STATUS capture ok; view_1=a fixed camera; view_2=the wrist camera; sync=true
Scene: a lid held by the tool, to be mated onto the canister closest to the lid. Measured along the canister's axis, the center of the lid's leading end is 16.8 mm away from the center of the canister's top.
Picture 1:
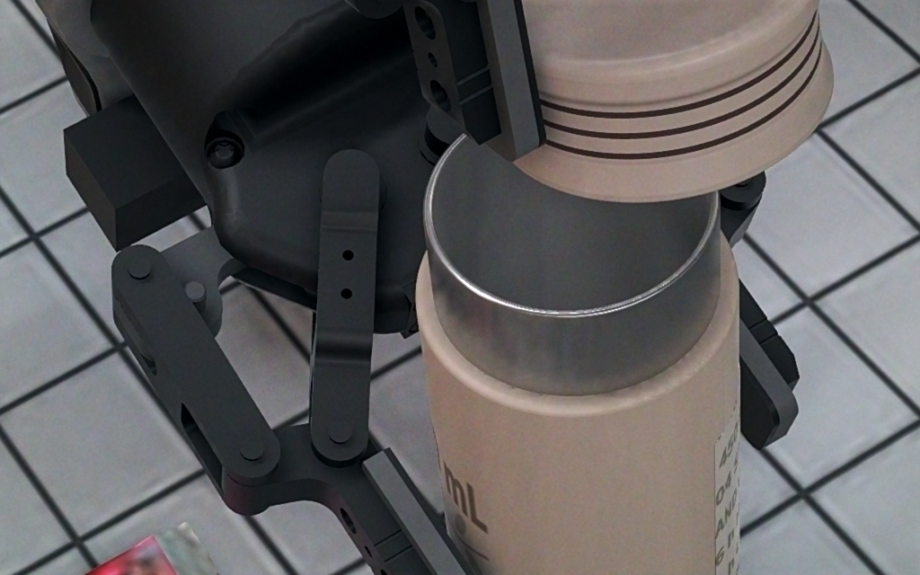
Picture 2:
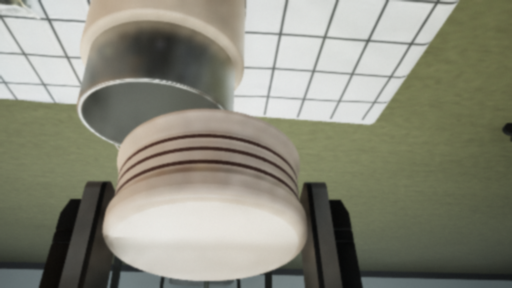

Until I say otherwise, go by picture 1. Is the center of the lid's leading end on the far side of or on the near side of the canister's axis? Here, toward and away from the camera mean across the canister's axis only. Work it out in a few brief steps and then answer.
Picture 1: leading end at (661, 95), canister at (570, 200)
Picture 2: leading end at (210, 168), canister at (157, 123)
Let g be the gap along the axis, d the offset away from picture 1's camera, and s the offset to the right in picture 1
s ≈ 18.1 mm
In picture 1 it looks 18.6 mm out along the axis: 0.66 g + 0.75 d - 0.02 s = 18.6
In picture 2 it looks 13.6 mm out along the axis: 0.88 g - 0.44 d + 0.18 s = 13.6
Solving: g = 16.9 mm, d = 10.4 mm
So: far side
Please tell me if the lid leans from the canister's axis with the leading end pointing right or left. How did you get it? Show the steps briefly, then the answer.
Leading end at (661, 95)
20 mm back along its center line: (648, 8)
If it were straight, that would be at (659, 20)
The difference has a component of 10.0 px left
At about 5.47 px/mm, that's 10.0 / 5.47 = 1.8 mm
Its back end leans asin(1.8 / 20) = 5° that way, so its leading end points right
So: right
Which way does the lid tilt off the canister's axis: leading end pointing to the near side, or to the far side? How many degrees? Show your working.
If it were straight, the lid would be seen about 43° from end-on
It's seen about 54° from end-on
Its back end leans 54 - 43 = 11° to the far side, so its leading end points to the near side
So: near side, 11°
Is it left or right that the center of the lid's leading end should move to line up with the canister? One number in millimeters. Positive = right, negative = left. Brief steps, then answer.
Leading end at (661, 95), canister at (570, 200)
Gap along the axis ≈ 16.8 mm
Pushed straight on, it lands at (663, 155)
Its miss has a component of 94.6 px right
Scale that way ≈ 5.22 px/mm
Offset = 94.6 / 5.22 = 18.1 mm
So: -18.1
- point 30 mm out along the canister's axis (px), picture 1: (563, 92)
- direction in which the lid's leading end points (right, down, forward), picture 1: [0.17, 0.76, 0.63]
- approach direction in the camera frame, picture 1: [0.08, 0.64, 0.77]
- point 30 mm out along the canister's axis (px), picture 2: (147, 199)
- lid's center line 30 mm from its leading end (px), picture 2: (207, 245)
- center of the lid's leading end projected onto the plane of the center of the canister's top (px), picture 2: (213, 127)
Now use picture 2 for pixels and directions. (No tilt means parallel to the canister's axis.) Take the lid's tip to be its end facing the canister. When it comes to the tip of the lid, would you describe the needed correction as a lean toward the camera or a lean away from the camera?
Toward
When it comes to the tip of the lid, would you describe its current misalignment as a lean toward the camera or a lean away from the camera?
Away
